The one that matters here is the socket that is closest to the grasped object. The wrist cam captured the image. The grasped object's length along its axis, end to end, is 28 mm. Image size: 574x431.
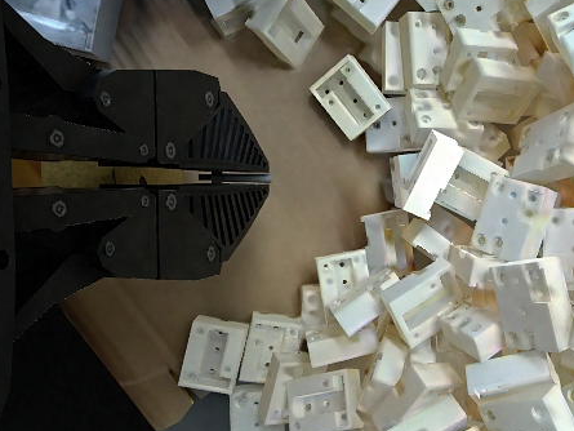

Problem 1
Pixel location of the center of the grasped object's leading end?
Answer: x=198, y=177
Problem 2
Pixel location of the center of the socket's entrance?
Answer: x=144, y=186
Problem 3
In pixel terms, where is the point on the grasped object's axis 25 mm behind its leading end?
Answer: x=263, y=178
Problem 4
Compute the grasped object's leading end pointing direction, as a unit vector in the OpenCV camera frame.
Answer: [-0.96, -0.01, -0.29]
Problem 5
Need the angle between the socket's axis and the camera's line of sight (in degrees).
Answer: 71.6 degrees
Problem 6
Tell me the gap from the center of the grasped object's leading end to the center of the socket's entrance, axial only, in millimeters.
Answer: 22.0 mm
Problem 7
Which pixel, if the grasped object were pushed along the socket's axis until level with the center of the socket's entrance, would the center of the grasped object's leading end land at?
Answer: x=140, y=185
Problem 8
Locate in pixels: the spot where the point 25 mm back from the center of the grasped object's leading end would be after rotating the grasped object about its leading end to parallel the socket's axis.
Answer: x=262, y=167
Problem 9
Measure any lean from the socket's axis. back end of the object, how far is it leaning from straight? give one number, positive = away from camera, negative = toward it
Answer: +7.3°
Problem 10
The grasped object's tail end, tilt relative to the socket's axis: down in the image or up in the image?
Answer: Down
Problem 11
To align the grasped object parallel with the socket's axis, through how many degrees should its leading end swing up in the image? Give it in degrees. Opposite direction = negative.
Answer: -10.8
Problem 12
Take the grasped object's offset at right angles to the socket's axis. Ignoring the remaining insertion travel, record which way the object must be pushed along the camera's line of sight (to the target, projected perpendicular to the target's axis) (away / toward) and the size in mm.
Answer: Away, 3.6 mm
